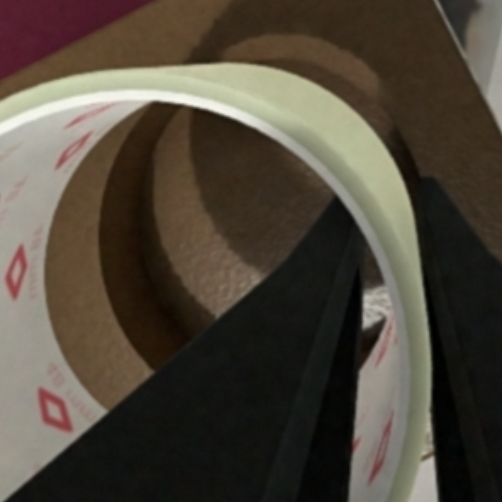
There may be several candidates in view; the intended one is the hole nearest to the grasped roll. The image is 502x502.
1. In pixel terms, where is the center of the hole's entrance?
[258, 227]
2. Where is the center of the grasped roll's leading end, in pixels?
[223, 258]
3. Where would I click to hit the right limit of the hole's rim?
[428, 233]
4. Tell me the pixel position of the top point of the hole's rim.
[264, 55]
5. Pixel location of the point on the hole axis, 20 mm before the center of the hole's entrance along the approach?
[224, 250]
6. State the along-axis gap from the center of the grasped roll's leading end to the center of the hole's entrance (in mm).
24.6
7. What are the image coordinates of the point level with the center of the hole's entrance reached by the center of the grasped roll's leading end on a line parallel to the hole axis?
[265, 229]
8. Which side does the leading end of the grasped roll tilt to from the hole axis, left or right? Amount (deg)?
9° left
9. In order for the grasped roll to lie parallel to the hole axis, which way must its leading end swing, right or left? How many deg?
9° right
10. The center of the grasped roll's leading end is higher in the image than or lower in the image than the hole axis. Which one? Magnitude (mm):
0.3 mm lower
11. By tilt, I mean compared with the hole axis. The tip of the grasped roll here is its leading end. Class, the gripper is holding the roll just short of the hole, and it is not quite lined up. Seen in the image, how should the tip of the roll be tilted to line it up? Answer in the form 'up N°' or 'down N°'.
down 2°
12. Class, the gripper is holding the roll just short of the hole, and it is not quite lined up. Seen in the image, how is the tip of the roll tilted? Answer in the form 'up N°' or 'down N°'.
up 2°
